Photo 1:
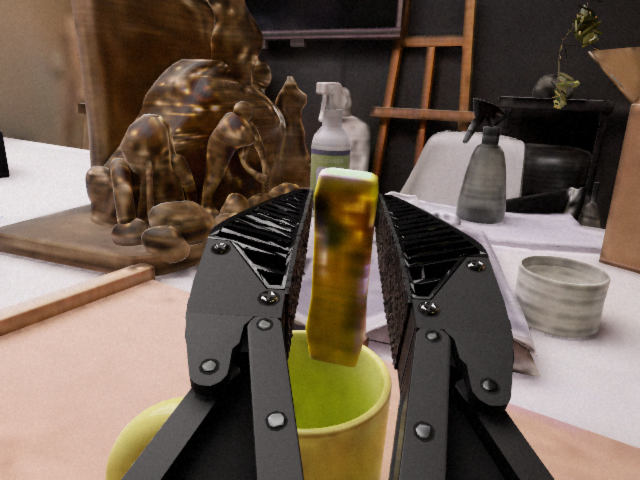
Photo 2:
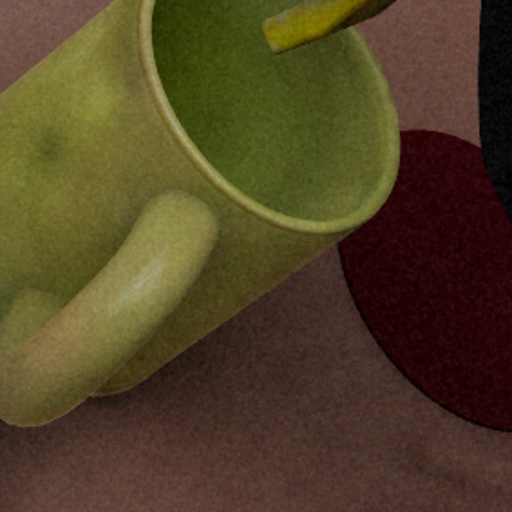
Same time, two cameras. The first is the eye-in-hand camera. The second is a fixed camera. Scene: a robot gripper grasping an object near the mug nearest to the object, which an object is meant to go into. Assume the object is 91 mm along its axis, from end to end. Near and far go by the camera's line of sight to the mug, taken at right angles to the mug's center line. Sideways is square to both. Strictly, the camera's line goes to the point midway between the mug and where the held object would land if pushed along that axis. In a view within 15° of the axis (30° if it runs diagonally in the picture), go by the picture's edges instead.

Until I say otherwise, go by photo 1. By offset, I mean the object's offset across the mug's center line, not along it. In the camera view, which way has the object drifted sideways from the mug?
To the right
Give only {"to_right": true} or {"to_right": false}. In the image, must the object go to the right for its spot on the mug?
{"to_right": false}
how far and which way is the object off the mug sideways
13.3 mm right
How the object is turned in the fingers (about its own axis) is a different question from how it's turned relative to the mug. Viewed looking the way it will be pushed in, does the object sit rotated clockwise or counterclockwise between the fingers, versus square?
clockwise
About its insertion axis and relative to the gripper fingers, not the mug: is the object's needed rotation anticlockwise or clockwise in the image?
anticlockwise
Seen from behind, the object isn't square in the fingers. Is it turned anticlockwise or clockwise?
clockwise
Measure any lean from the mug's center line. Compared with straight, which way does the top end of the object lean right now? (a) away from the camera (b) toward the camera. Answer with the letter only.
b
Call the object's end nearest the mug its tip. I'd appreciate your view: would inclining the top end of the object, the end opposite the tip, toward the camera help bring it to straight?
No
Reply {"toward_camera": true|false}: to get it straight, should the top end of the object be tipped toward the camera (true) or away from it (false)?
{"toward_camera": false}
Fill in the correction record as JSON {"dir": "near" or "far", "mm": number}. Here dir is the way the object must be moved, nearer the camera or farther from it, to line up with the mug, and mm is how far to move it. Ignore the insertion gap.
{"dir": "near", "mm": 7.5}
